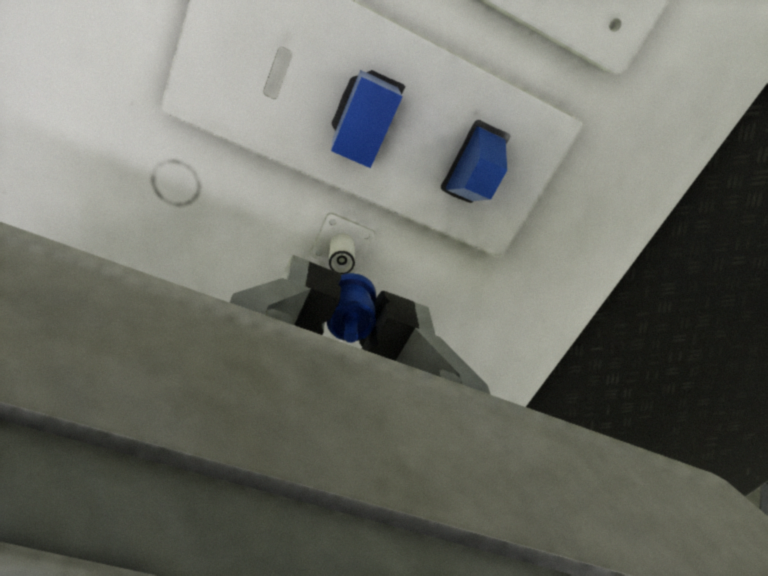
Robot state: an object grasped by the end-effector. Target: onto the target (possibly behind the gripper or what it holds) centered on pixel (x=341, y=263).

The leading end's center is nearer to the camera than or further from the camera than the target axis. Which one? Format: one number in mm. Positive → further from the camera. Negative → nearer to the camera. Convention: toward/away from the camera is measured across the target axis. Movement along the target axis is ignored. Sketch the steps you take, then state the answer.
Leading end at (351, 293), target at (341, 263)
Gap along the axis ≈ 16.4 mm
Pushed straight on, it lands at (351, 269)
Its miss has a component of 6.0 px further from the camera
Scale that way ≈ 2.79 px/mm
Offset = 6.0 / 2.79 = 2.2 mm
Answer: 2.2
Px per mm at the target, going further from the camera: 2.8
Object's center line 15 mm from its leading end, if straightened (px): (351, 320)
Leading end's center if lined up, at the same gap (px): (341, 287)
